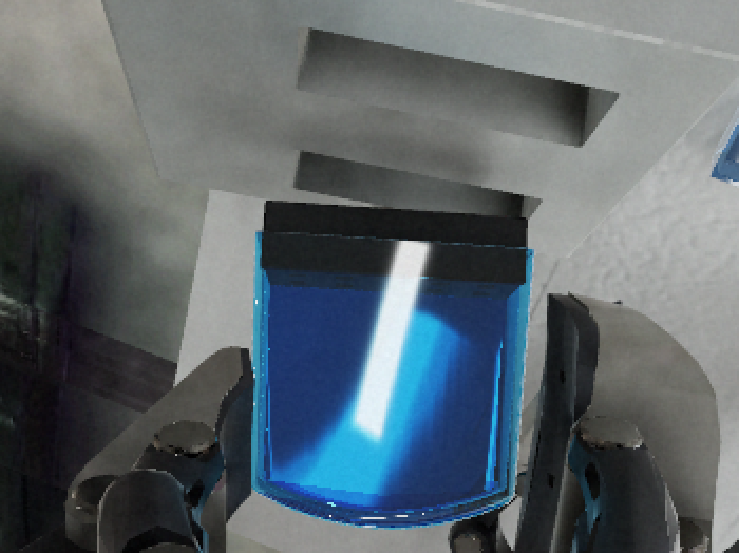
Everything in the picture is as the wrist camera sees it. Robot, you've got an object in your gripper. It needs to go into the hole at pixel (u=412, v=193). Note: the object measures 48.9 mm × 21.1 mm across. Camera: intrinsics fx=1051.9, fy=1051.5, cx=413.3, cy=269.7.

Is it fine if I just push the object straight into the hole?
Not yet. Swing the object's back end 7° left and 5° to the near side, pivoting on its leading end. Turn it 2° clockwise, as seen from its back end. Shift the object 3 mm right and 21 mm to the far side. Then slide it straight in.
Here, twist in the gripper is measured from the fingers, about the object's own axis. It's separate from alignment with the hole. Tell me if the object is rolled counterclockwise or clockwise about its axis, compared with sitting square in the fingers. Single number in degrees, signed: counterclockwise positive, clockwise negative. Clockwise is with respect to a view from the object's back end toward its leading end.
-2
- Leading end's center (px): (394, 217)
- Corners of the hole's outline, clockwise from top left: (293, 149), (543, 199), (518, 233), (292, 188)
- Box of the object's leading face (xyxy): [265, 196, 528, 236]
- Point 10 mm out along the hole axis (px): (405, 238)
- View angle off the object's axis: 76°
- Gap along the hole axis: 13 mm
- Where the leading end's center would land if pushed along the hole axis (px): (406, 152)
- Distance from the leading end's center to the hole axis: 21 mm
